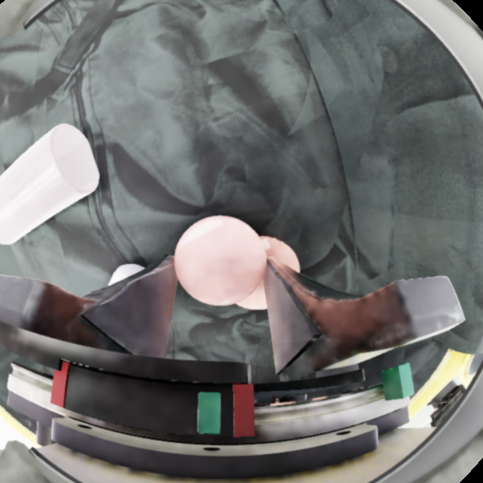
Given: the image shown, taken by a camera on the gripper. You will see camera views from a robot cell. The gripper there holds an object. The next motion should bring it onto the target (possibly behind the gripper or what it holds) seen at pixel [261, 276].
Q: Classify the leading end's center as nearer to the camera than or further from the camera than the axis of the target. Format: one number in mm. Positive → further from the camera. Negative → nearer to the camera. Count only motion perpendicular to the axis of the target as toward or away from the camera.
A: -21.2

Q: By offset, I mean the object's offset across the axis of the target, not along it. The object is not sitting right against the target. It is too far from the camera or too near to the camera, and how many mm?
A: Too near to the camera, by 21.2 mm.

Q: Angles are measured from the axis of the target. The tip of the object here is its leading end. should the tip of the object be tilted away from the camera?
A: no

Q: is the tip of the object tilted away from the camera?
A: yes
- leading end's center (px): (220, 260)
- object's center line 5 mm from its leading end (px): (220, 262)
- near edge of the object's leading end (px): (210, 216)
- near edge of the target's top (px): (254, 238)
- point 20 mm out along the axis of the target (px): (266, 290)
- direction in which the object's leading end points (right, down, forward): [-0.04, -0.20, 0.98]
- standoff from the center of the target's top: 7.9 mm
